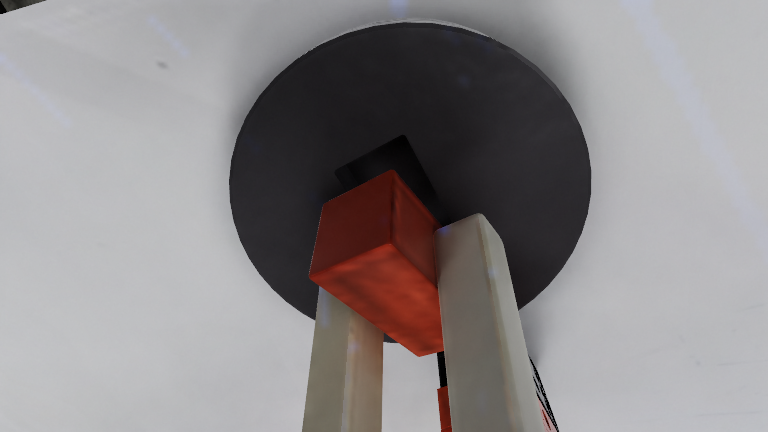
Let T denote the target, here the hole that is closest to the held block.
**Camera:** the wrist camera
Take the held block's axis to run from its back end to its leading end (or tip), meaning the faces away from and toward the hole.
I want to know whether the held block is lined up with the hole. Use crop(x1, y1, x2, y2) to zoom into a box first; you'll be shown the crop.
crop(280, 40, 560, 320)
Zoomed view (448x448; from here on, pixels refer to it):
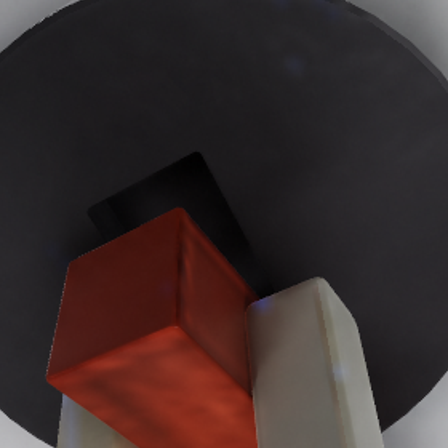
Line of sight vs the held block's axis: 50.1°
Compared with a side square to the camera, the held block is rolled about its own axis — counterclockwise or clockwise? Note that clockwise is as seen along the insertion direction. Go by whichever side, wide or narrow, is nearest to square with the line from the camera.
Counterclockwise
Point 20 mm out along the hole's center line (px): (204, 333)
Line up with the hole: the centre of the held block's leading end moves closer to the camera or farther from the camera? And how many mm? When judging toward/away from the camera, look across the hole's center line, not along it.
0 mm
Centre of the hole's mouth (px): (203, 286)
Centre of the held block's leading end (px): (203, 318)
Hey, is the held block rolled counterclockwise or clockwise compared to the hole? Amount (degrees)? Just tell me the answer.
Counterclockwise, 5.2°
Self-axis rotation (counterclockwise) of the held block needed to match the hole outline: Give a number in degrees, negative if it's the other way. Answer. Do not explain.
-5.2
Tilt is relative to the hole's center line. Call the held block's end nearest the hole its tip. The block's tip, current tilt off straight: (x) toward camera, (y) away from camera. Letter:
x
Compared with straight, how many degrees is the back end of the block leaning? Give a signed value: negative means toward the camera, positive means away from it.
+17.1°
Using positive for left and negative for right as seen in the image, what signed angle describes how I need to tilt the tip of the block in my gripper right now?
1.6°
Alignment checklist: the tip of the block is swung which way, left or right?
right
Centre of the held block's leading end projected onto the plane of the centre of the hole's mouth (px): (201, 286)
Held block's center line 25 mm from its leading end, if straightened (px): (205, 390)
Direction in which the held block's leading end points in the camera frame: [0.04, -0.73, 0.68]
